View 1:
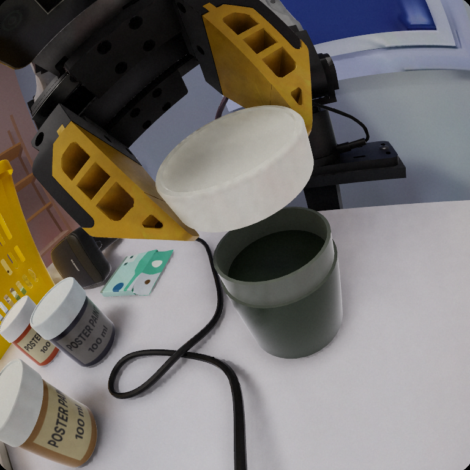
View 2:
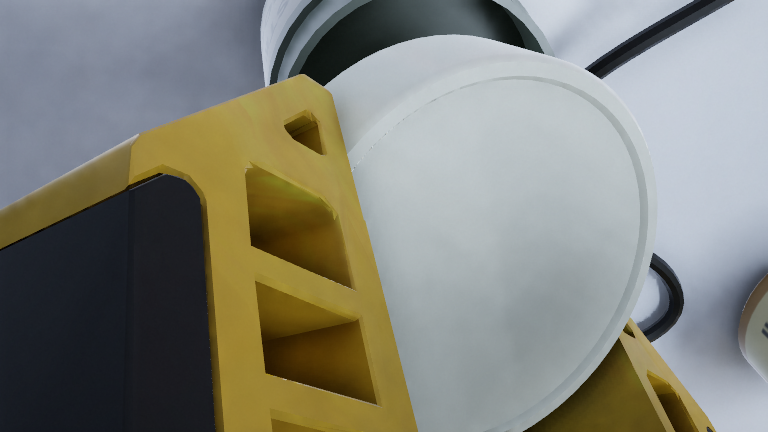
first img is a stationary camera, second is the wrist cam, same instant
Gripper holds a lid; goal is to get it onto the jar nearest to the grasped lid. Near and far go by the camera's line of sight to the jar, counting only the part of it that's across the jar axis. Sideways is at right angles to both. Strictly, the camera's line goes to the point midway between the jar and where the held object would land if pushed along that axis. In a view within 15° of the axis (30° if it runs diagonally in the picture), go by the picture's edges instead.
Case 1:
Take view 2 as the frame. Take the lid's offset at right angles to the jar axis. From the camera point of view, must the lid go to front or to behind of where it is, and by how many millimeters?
To front, 2.5 mm
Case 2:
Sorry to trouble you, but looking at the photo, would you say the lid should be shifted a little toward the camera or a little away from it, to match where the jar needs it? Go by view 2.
toward
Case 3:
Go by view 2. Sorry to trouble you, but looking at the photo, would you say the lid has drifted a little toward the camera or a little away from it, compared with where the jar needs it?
away
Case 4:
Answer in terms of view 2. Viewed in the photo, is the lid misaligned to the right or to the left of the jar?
Left
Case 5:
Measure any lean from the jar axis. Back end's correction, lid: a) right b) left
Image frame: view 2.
b
